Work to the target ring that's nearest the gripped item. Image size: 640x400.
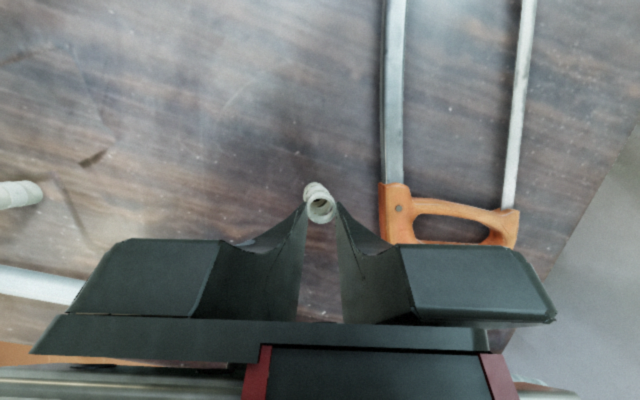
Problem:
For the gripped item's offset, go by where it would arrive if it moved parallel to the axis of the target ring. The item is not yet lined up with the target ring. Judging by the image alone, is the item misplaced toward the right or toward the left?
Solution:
Toward the right
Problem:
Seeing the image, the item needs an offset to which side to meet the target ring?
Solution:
The left
